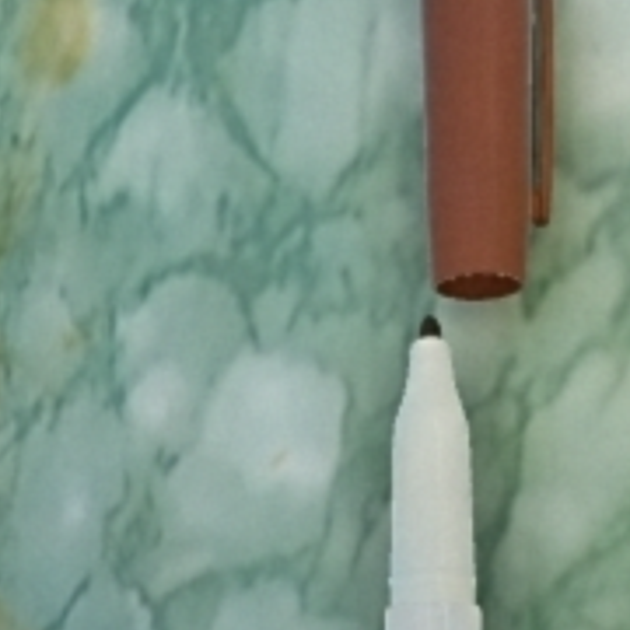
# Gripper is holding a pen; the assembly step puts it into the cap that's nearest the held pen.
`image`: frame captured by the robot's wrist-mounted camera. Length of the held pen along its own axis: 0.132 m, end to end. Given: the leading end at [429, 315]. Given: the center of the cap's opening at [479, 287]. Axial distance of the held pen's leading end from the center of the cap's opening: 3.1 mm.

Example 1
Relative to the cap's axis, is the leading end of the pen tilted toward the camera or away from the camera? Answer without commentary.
away
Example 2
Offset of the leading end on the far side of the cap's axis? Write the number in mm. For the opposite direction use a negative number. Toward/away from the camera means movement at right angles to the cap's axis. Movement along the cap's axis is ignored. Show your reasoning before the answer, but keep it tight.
Leading end at [429, 315], cap at [479, 287]
Gap along the axis ≈ 3.1 mm
Pushed straight in, it lands at [429, 287]
Its miss has a component of 1.4 px toward the camera
Scale that way ≈ 2.74 px/mm
Offset = 1.4 / 2.74 = 0.5 mm
Answer: -0.5
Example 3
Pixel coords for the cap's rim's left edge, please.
[436, 288]
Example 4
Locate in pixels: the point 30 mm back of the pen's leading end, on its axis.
[432, 583]
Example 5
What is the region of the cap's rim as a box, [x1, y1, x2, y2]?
[436, 274, 521, 299]
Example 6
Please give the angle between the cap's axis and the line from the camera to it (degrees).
73°
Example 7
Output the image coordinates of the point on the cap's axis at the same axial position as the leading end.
[479, 315]
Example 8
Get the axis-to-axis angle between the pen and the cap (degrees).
10°
